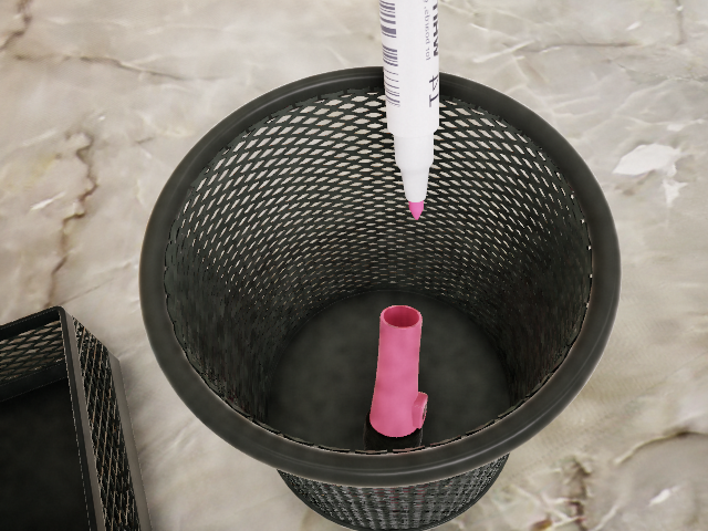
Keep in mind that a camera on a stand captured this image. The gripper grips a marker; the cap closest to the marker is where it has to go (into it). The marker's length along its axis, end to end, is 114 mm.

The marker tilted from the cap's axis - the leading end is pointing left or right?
right
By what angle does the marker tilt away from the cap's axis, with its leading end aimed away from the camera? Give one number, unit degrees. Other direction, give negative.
11
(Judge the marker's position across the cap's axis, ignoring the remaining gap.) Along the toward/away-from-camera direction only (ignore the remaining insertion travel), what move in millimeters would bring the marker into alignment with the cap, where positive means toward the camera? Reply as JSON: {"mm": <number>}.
{"mm": 1.4}
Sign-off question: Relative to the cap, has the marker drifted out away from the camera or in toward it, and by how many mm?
Out away from the camera, 1.4 mm
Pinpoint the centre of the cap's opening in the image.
(401, 316)
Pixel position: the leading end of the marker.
(416, 218)
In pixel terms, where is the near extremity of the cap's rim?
(400, 327)
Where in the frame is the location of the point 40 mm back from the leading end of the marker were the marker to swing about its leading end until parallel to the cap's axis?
(430, 40)
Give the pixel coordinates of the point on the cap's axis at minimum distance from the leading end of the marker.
(407, 220)
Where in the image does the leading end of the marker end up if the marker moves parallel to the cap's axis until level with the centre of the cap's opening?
(409, 314)
